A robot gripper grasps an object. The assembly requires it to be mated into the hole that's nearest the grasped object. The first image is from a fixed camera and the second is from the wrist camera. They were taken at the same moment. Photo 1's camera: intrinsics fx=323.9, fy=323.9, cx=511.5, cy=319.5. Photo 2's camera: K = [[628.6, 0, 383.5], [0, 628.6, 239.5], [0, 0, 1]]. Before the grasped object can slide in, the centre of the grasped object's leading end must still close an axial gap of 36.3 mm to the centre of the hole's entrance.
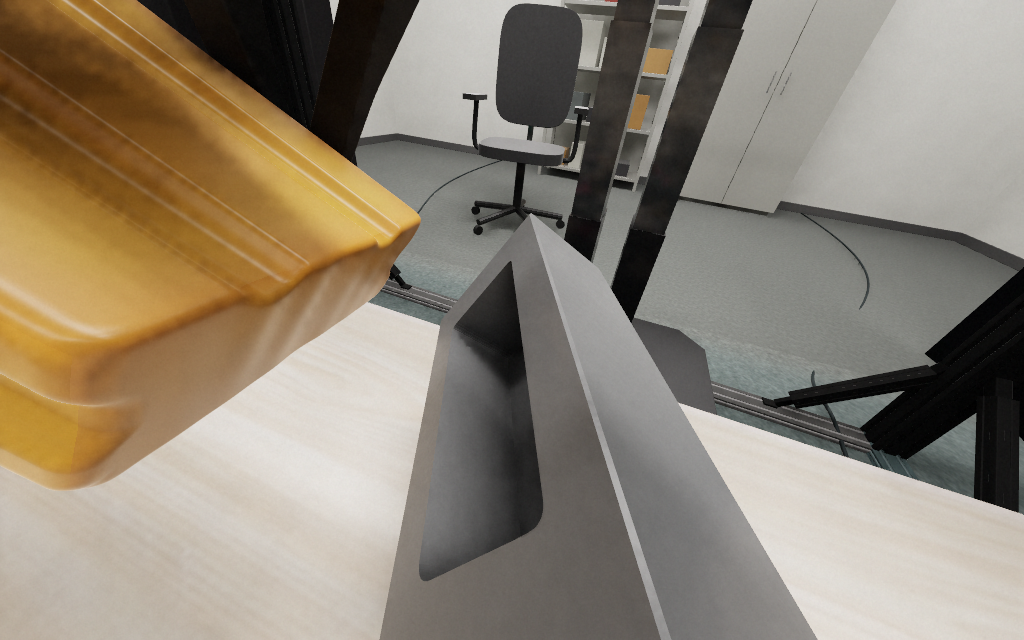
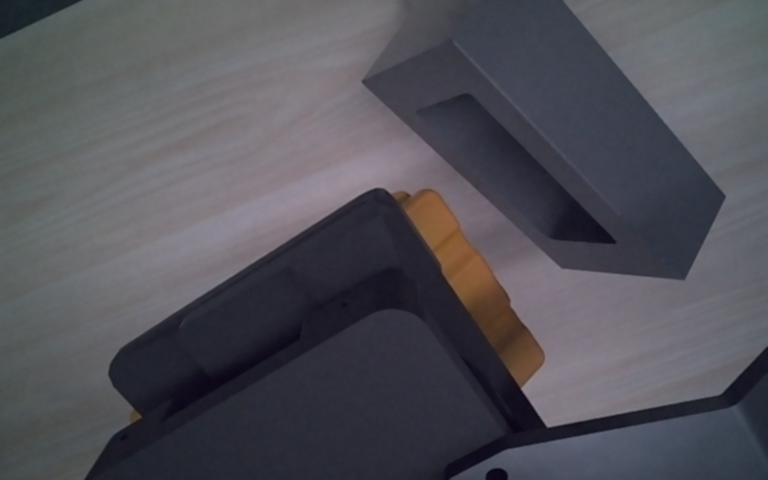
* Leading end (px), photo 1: [325, 308]
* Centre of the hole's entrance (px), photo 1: [477, 377]
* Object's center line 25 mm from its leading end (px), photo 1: [200, 225]
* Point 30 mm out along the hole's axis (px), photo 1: [359, 319]
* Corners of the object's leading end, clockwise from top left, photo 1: [96, 360], [428, 220], [384, 295], [86, 515]
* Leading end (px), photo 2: [473, 271]
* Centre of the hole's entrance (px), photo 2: [515, 177]
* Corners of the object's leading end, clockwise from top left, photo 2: [397, 187], [438, 185], [551, 357], [501, 340]
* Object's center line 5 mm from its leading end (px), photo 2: [462, 281]
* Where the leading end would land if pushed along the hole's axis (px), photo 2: [526, 183]
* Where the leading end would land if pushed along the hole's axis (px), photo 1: [481, 384]
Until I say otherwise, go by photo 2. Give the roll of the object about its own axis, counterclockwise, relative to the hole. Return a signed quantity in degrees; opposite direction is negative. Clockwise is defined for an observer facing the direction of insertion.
+1
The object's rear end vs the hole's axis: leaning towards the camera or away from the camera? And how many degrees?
5 deg towards
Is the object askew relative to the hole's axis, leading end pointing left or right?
Right
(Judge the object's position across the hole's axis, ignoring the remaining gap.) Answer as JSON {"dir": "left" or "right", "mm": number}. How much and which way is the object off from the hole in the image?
{"dir": "right", "mm": 4}
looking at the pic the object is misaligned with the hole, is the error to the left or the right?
to the right
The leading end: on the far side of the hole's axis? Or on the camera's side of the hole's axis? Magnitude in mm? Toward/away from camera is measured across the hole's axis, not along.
0 mm
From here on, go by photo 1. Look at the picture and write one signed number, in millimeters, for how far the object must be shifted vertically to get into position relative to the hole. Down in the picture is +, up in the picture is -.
-1 mm
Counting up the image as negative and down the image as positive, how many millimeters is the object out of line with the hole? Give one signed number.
+1 mm
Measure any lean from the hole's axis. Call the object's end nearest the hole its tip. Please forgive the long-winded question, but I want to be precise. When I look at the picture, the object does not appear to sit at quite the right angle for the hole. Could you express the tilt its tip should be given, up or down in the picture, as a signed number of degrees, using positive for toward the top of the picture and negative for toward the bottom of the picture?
+8°
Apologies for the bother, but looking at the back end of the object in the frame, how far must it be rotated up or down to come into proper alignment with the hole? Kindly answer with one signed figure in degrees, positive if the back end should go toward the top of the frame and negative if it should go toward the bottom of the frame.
-8°
